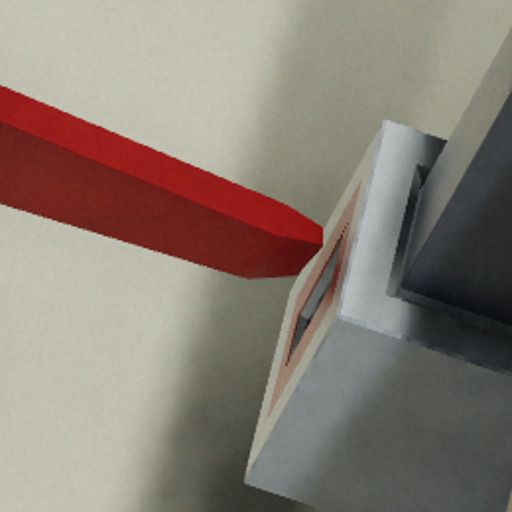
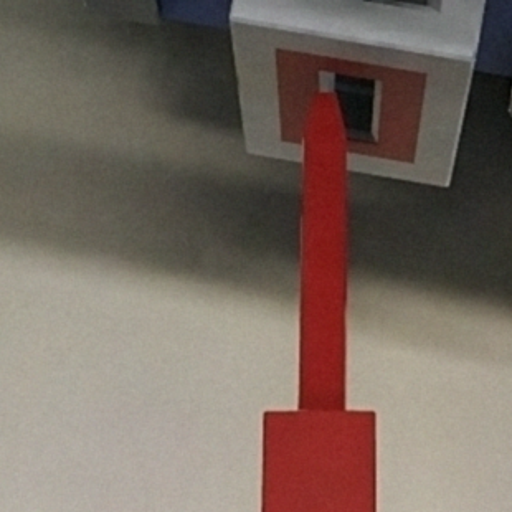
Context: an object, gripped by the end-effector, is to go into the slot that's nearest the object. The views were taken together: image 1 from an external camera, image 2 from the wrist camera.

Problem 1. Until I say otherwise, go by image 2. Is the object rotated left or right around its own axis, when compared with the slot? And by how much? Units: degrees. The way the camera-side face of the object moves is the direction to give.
left, 3 degrees
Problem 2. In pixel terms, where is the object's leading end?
[325, 108]
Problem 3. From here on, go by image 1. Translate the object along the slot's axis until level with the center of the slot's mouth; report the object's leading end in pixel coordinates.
[331, 260]
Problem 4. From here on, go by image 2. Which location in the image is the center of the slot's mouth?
[349, 107]
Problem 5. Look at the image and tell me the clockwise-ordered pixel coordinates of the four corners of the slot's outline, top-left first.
[324, 73], [377, 83], [372, 139], [323, 130]
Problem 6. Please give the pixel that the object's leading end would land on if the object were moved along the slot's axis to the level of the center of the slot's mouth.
[329, 88]
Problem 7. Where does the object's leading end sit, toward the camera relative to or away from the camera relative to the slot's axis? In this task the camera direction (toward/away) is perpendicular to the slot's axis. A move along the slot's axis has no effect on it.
toward
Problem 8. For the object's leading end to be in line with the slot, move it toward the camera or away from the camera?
away
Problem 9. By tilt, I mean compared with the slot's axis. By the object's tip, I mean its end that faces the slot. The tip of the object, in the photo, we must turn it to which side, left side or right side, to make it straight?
right
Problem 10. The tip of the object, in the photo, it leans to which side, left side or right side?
left
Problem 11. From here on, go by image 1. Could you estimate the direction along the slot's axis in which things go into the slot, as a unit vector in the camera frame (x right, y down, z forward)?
[0.94, 0.31, 0.11]
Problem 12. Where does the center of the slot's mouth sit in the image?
[315, 299]
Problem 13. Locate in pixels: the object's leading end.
[309, 253]
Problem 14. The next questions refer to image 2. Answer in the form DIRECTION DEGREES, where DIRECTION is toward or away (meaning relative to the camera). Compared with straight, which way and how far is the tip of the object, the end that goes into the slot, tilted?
away 12
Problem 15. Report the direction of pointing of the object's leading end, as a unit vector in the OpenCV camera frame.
[0.00, -0.96, 0.30]
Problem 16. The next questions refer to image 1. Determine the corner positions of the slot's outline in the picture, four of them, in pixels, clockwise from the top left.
[341, 238], [330, 283], [290, 359], [301, 314]
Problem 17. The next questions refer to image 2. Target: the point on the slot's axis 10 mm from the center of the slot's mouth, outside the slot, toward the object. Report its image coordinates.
[331, 206]
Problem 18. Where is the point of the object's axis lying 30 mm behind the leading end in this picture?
[324, 400]
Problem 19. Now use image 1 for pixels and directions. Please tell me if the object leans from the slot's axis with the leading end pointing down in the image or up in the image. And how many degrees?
up, 2 degrees
